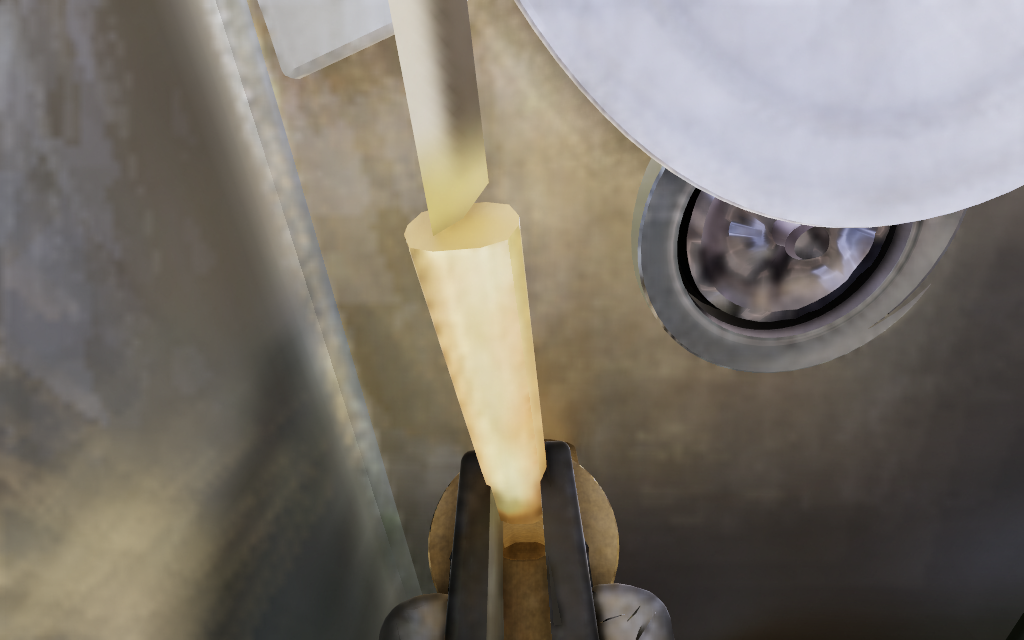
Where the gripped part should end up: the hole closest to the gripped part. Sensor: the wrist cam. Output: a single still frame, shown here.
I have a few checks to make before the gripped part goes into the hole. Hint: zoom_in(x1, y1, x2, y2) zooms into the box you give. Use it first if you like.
zoom_in(400, 360, 660, 620)
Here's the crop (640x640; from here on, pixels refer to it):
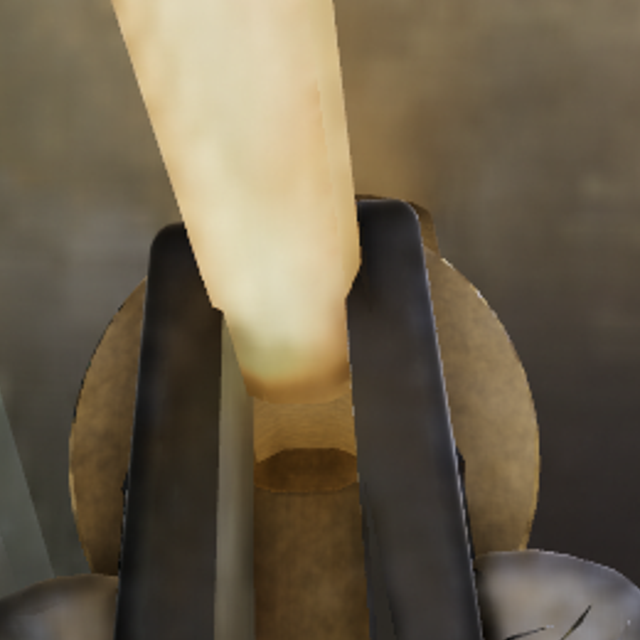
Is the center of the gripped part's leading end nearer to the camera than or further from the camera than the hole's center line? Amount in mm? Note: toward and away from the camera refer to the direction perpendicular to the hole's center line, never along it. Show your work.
Leading end at (299, 347), hole at (300, 419)
Gap along the axis ≈ 7.8 mm
Pushed straight in, it lands at (304, 381)
Its miss has a component of 37.3 px further from the camera
Scale that way ≈ 10.86 px/mm
Offset = 37.3 / 10.86 = 3.4 mm
Answer: 3.4 mm further
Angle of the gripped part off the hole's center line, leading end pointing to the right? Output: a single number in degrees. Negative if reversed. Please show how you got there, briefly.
Leading end at (299, 347)
30 mm back along its center line: (269, 165)
If it were straight, that would be at (274, 172)
The difference has a component of 4.0 px to the left
At about 13.94 px/mm, that's 4.0 / 13.94 = 0.3 mm
Its back end leans asin(0.3 / 30) = 1° that way, so its leading end points to the right
Answer: 1
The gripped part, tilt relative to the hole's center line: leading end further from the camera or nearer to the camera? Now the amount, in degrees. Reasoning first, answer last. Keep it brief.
If it were straight, the gripped part would be seen about 23° from end-on
It's seen about 24° from end-on
Its back end leans 24 - 23 = 1° further from the camera, so its leading end points nearer to the camera
Answer: 1° nearer
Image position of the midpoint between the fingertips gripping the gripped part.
(293, 277)
